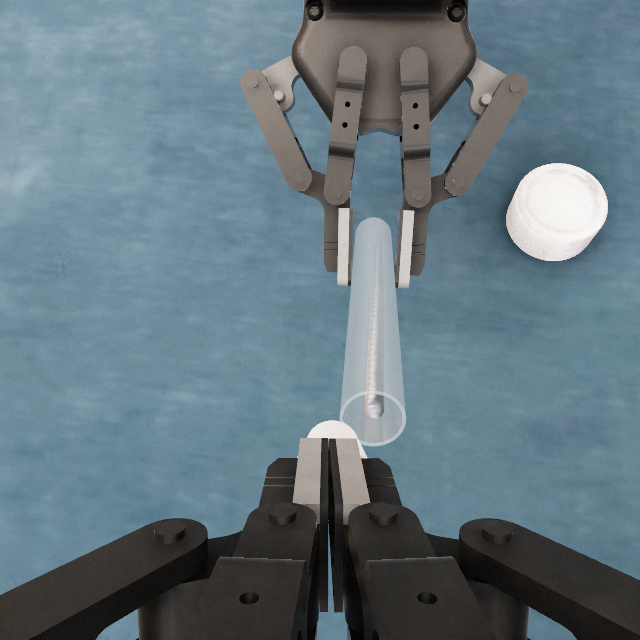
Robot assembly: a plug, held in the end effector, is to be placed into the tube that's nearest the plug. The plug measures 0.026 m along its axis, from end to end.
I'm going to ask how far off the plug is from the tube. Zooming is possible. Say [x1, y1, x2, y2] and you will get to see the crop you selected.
[210, 280, 460, 530]
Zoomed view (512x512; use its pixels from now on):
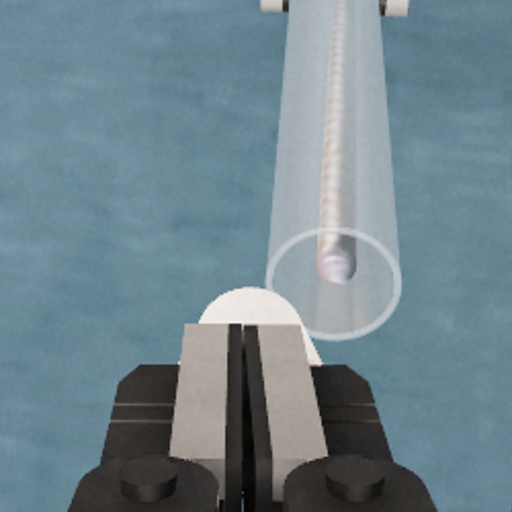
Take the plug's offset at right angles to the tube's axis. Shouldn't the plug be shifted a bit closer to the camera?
No
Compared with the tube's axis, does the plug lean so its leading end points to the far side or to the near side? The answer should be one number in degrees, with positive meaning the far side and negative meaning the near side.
+16
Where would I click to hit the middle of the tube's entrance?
(333,286)
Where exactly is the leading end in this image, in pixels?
(250,338)
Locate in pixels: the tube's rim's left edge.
(272,283)
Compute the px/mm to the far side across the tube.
5.4
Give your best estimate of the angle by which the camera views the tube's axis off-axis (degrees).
34
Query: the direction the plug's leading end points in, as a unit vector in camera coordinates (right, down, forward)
[0.02, -0.16, 0.99]
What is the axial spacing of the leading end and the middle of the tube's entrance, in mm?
20
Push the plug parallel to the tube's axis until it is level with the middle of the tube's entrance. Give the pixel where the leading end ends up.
(257,258)
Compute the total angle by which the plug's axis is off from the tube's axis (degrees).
16
